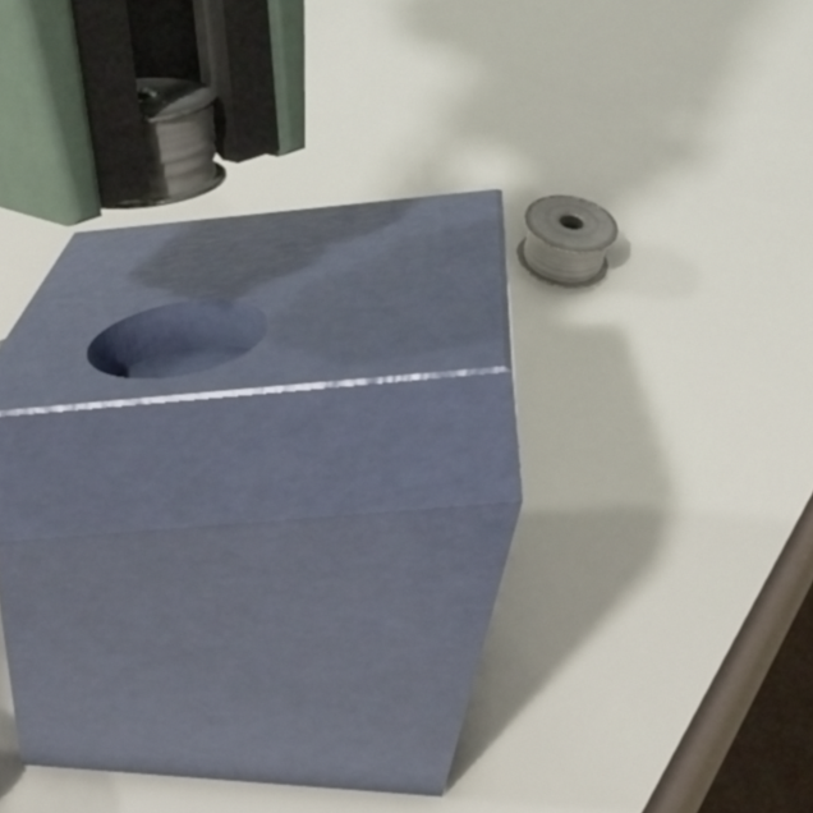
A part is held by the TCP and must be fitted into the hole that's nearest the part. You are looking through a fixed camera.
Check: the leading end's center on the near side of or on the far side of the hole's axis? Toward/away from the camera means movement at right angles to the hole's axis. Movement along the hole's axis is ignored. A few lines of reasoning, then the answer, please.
Leading end at [142, 188], hole at [178, 337]
Gap along the axis ≈ 20.4 mm
Pushed straight in, it lands at [174, 333]
Its miss has a component of 5.0 px to the far side
Scale that way ≈ 2.85 px/mm
Offset = 5.0 / 2.85 = 1.8 mm
Final answer: Far side

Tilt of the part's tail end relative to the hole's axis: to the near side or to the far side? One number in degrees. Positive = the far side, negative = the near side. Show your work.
If it were straight, the part would be seen about 73° from end-on
It's seen about 74° from end-on
Its tail end leans 74 - 73 = 1° to the far side, so its leading end points to the near side
Final answer: 1

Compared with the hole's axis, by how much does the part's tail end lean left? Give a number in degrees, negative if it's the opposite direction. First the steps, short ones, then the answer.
Leading end at [142, 188]
10 mm back along its center line: [131, 109]
If it were straight, that would be at [125, 110]
The difference has a component of 5.9 px right
At about 8.01 px/mm, that's 5.9 / 8.01 = 0.7 mm
Its tail end leans asin(0.7 / 10) = 4° that way, so its leading end points left
Final answer: -4

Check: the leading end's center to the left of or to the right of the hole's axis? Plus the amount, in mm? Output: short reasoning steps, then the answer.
Leading end at [142, 188], hole at [178, 337]
Gap along the axis ≈ 20.4 mm
Pushed straight in, it lands at [174, 333]
Its miss has a component of 2.8 px left
Scale that way ≈ 7.37 px/mm
Offset = 2.8 / 7.37 = 0.4 mm
Final answer: Left, 0.4 mm
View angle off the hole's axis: 67°
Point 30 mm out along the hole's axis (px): [130, 116]
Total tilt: 4°
